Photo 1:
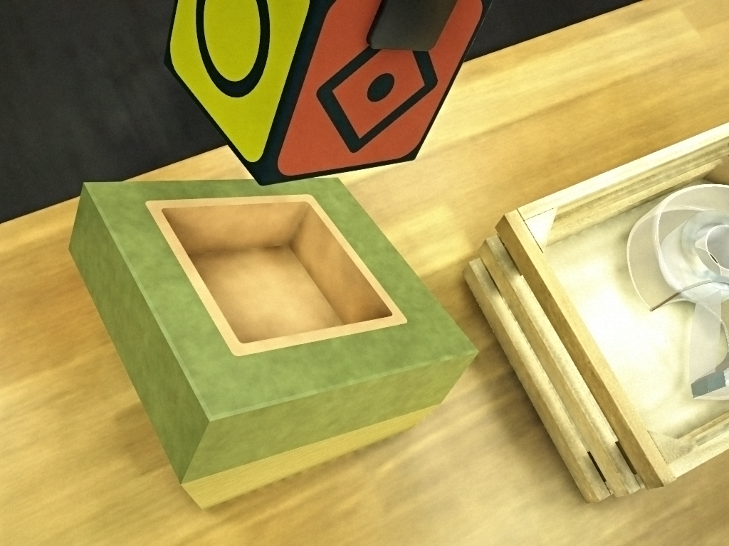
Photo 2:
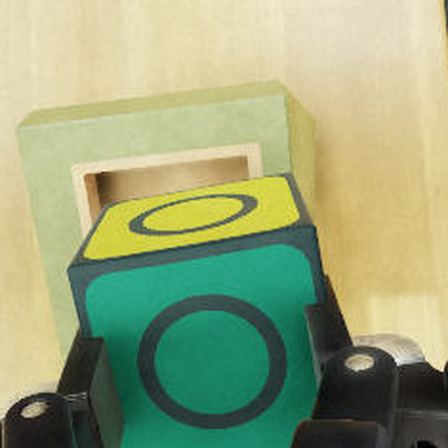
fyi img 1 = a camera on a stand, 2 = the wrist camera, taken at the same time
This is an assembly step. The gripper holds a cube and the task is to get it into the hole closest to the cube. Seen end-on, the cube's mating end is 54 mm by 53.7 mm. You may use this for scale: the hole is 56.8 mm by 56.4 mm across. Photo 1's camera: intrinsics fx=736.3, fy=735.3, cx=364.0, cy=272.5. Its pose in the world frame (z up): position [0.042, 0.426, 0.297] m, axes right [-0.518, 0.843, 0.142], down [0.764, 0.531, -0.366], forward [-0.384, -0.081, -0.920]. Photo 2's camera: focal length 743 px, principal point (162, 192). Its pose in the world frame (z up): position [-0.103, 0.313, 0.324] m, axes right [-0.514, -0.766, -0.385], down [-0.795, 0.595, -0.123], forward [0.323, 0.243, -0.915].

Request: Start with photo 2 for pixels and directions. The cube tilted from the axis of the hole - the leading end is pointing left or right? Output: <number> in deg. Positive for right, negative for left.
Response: 2
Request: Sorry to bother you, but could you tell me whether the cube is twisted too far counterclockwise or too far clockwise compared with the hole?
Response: Counterclockwise
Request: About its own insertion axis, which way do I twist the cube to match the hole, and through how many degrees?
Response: Clockwise, through 4 degrees.
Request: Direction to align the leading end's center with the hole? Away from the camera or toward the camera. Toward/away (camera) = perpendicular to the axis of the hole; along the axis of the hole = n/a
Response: Away
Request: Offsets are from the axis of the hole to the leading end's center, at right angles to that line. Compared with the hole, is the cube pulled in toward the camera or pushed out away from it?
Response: Pulled in
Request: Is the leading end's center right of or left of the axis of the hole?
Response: Right
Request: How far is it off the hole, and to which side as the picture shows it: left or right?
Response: 12 mm to the right
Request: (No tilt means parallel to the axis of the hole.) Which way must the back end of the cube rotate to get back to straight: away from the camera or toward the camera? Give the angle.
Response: Away from the camera, 5°
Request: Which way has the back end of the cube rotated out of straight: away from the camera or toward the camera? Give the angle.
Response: Toward the camera, 5°
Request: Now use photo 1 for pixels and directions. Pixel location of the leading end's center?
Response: (291, 113)
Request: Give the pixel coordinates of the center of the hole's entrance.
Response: (279, 262)
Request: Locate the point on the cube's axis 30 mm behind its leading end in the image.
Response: (323, 15)
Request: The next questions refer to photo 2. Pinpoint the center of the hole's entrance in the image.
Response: (176, 241)
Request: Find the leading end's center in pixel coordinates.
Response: (214, 276)
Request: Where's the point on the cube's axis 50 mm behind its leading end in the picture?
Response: (210, 353)
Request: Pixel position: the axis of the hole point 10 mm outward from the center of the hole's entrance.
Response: (175, 252)
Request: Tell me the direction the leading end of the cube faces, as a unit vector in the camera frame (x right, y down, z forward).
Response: [0.09, -0.23, 0.97]
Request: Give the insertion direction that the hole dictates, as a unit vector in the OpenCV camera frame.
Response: [0.05, -0.32, 0.95]
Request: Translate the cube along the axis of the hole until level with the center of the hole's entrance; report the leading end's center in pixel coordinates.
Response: (212, 219)
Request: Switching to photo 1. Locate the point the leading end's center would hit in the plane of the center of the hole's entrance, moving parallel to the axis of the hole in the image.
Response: (241, 235)
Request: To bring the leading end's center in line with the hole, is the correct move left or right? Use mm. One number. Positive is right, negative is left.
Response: 14
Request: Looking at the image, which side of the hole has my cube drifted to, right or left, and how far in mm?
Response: Left, 14 mm
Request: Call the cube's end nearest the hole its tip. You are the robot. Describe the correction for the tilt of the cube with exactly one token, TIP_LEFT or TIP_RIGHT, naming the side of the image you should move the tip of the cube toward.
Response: TIP_LEFT
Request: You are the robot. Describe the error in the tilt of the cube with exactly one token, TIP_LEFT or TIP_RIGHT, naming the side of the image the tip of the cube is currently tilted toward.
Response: TIP_RIGHT
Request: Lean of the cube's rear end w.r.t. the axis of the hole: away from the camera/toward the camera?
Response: Toward
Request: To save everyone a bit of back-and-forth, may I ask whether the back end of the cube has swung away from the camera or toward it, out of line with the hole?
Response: Toward
